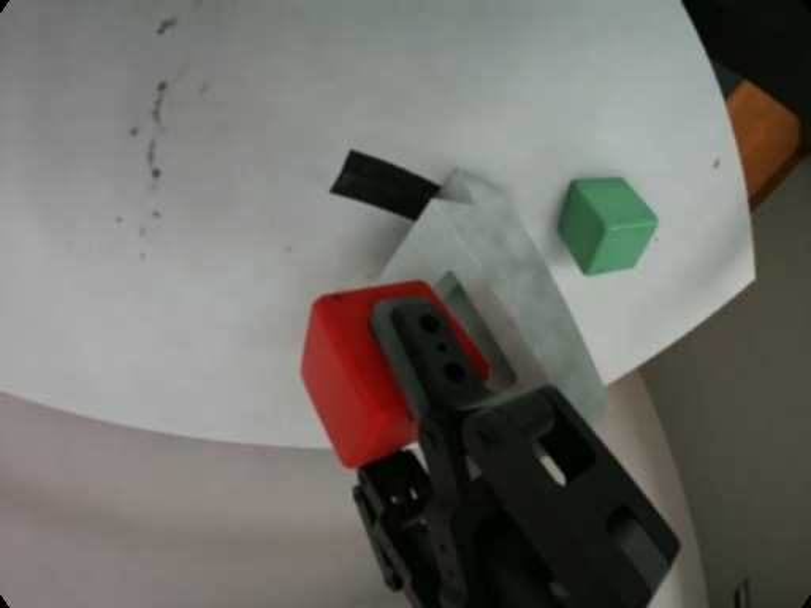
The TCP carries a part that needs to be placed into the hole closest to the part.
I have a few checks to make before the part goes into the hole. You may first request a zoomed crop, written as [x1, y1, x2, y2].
[220, 120, 560, 460]
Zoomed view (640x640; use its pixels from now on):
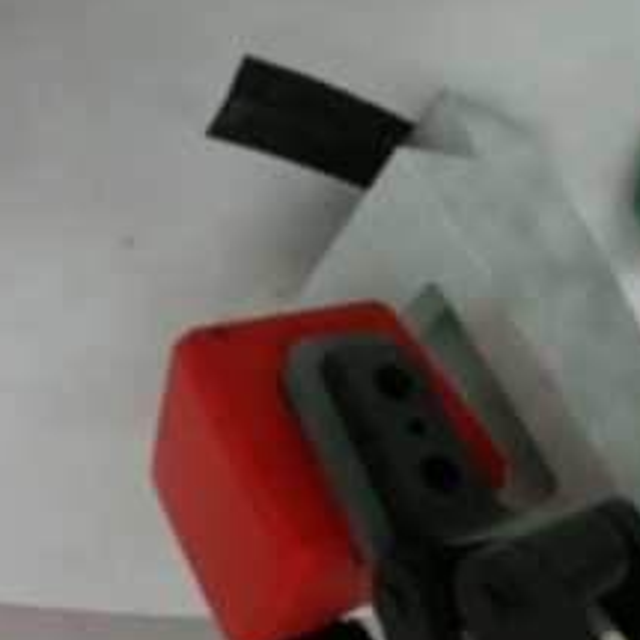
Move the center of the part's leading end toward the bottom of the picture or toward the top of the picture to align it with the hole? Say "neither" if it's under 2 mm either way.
neither
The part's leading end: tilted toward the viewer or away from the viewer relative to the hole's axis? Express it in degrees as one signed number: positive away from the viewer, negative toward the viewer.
-5
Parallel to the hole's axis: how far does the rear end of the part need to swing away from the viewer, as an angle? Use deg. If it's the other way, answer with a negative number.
-5
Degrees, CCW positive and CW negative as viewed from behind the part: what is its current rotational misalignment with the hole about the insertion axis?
8°
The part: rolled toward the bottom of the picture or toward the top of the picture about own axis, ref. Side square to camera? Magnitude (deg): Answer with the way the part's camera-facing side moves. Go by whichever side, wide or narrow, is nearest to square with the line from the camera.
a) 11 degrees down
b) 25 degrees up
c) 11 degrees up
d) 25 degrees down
b
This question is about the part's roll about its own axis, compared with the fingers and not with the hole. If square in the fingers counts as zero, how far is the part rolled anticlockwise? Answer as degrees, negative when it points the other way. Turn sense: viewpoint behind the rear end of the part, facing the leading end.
7
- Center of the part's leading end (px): [402, 447]
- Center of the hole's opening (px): [424, 442]
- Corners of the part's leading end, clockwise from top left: [386, 293], [521, 473], [416, 582], [319, 428]
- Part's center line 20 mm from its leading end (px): [326, 472]
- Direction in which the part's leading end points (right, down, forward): [0.81, -0.16, 0.57]
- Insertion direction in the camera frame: [0.77, -0.10, 0.63]
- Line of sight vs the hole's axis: 46 degrees
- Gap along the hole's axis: 7.0 mm
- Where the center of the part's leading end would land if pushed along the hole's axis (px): [425, 441]
